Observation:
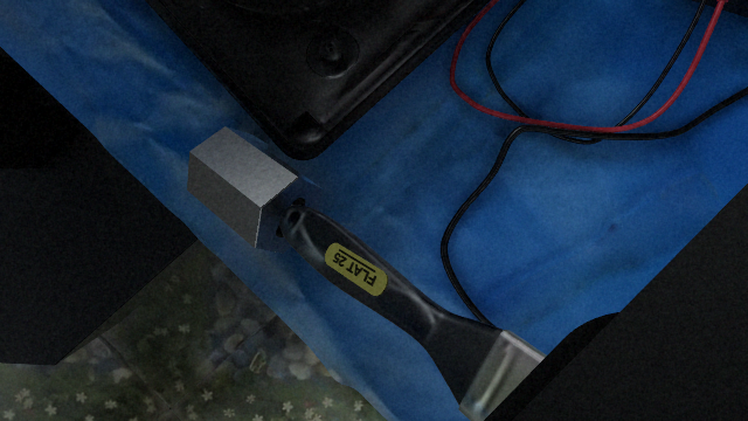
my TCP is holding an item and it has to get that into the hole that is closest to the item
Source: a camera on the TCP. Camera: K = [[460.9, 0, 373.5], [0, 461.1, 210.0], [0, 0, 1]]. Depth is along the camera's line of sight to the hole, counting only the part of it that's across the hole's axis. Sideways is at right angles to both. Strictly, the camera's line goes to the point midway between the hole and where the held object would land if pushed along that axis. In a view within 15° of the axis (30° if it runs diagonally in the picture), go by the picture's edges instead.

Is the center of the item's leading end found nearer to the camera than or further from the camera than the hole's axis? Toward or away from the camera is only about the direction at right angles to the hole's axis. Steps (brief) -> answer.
Leading end at [284, 214], hole at [290, 217]
Gap along the axis ≈ 1.0 mm
Pushed straight in, it lands at [283, 213]
Its miss has a component of 8.8 px nearer to the camera
Scale that way ≈ 1.27 px/mm
Offset = 8.8 / 1.27 = 6.9 mm
So: Nearer
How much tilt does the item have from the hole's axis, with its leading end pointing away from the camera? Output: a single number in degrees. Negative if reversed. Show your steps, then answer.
If it were straight, the item would be seen about 54° from end-on
It's seen about 39° from end-on
Its rear end leans 54 - 39 = 15° nearer to the camera, so its leading end points further from the camera
So: 15
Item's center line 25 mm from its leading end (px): [315, 237]
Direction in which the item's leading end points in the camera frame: [-0.64, -0.38, 0.67]
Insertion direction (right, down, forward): [-0.74, -0.50, 0.46]
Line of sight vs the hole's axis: 55°
